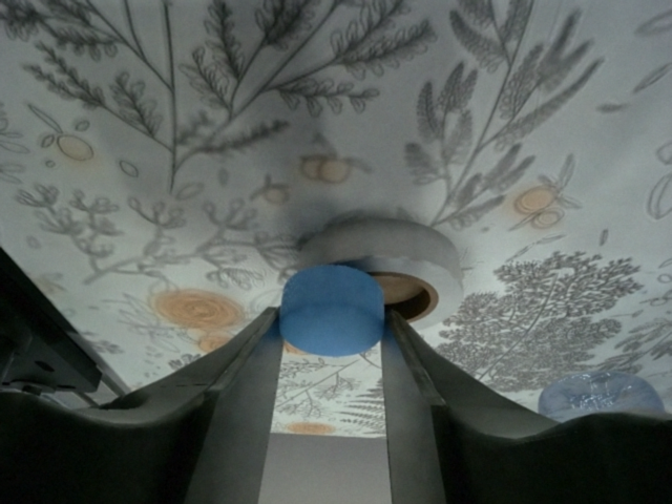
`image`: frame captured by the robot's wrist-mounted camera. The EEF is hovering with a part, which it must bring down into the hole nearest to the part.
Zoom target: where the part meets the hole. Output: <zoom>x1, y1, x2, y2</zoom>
<zoom>200, 110, 510, 420</zoom>
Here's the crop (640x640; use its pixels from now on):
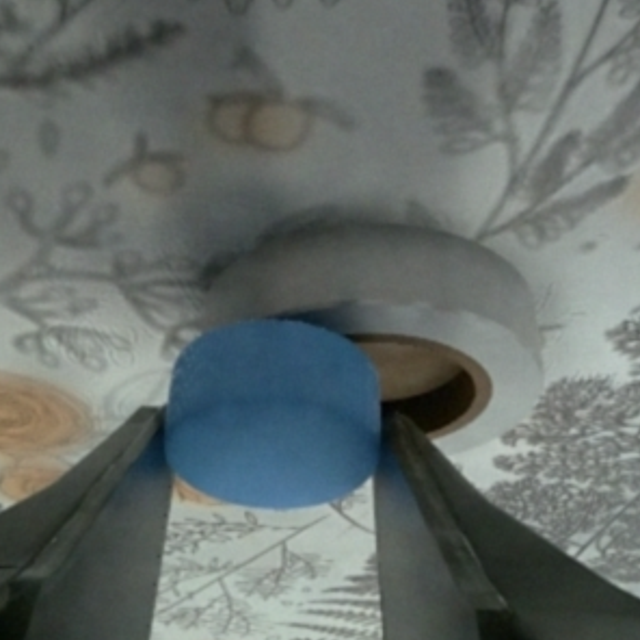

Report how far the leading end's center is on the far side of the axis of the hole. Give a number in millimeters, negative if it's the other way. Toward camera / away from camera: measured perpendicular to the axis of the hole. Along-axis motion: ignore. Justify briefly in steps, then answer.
Leading end at (274,383), hole at (368,397)
Gap along the axis ≈ 4.1 mm
Pushed straight in, it lands at (275,360)
Its miss has a component of 35.8 px towards the camera
Scale that way ≈ 2.95 px/mm
Offset = 35.8 / 2.95 = 12.1 mm
Answer: -12.1

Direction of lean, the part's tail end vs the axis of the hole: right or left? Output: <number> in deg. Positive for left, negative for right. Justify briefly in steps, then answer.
Leading end at (274,383)
10 mm back along its center line: (272,438)
If it were straight, that would be at (272,441)
The difference has a component of 0.5 px left
At about 6.63 px/mm, that's 0.5 / 6.63 = 0.1 mm
Its tail end leans asin(0.1 / 10) = 1° that way, so its leading end points right
Answer: +1

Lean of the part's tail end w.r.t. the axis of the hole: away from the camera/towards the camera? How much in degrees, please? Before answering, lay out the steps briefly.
If it were straight, the part would be seen about 62° from end-on
It's seen about 55° from end-on
Its tail end leans 62 - 55 = 7° towards the camera, so its leading end points away from the camera
Answer: towards, 7 deg
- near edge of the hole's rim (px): (373,342)
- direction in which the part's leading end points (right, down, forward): [0.04, -0.76, 0.65]
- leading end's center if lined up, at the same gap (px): (369,418)
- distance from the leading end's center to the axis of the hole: 19.5 mm
